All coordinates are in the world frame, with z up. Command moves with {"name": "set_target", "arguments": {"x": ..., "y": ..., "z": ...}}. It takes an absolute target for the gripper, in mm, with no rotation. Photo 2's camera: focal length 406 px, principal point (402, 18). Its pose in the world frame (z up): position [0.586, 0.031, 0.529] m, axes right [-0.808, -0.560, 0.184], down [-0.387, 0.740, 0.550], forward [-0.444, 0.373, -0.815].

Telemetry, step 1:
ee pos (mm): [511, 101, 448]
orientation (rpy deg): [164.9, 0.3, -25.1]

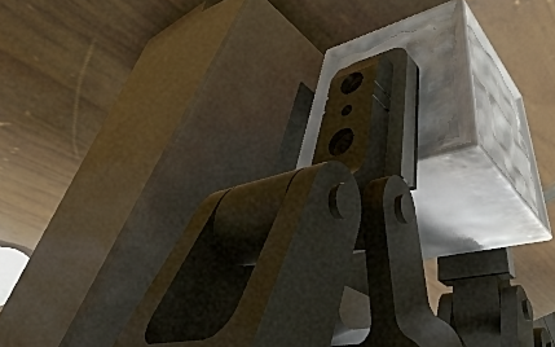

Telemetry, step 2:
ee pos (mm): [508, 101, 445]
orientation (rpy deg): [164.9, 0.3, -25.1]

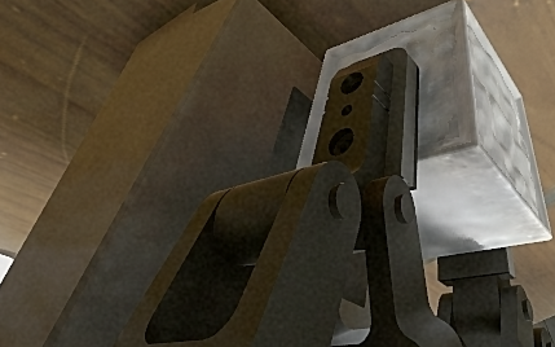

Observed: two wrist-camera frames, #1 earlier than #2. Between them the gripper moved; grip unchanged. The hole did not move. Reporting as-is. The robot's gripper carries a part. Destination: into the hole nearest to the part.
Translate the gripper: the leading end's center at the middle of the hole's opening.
{"name": "set_target", "arguments": {"x": 512, "y": 115, "z": 452}}
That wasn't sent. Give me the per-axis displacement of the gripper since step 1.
[-3, 0, -3]
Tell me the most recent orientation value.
[164.9, 0.3, -25.1]
